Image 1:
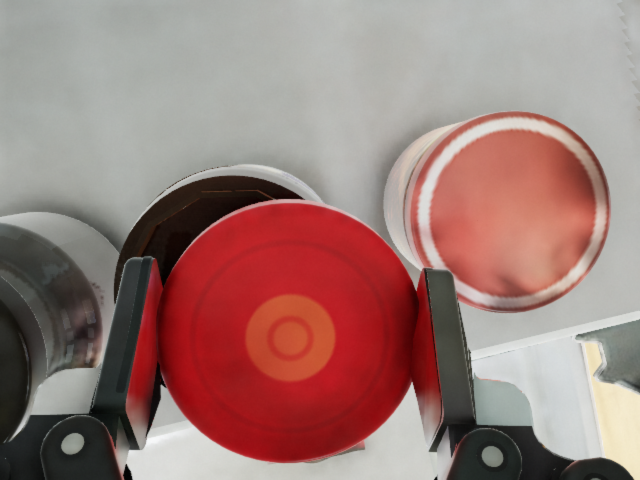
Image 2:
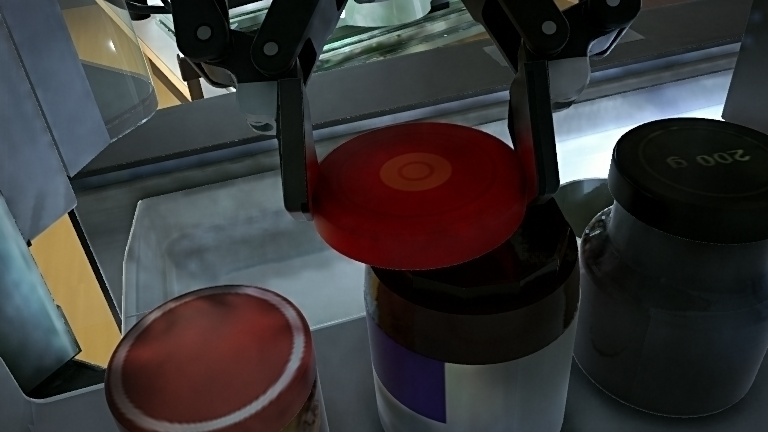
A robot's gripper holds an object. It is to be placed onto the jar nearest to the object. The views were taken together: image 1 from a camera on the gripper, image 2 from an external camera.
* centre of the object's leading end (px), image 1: (289, 326)
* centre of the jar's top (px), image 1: (231, 300)
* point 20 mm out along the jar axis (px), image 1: (223, 318)
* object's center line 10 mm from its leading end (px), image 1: (290, 337)
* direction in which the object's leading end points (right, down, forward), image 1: [-0.06, -0.13, 0.99]
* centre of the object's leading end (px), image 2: (417, 201)
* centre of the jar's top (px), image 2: (470, 222)
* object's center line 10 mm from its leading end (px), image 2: (416, 173)
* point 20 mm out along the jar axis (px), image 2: (471, 165)
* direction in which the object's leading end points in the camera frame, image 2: [0.09, 0.81, 0.58]
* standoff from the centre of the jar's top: 5.1 mm
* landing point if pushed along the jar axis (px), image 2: (418, 215)
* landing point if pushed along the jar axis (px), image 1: (289, 321)
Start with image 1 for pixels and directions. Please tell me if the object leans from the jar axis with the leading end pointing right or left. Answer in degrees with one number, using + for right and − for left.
-1
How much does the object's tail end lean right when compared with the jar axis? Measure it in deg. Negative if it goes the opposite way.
1
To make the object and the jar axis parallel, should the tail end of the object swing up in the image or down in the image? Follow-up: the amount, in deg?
1° up
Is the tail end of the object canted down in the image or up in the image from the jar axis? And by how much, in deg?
1° down
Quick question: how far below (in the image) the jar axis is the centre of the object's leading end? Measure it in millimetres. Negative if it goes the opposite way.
5.7
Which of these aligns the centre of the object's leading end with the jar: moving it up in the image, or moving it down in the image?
up
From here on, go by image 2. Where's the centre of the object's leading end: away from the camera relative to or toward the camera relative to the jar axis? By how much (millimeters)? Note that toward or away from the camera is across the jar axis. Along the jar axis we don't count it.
3.6 mm away
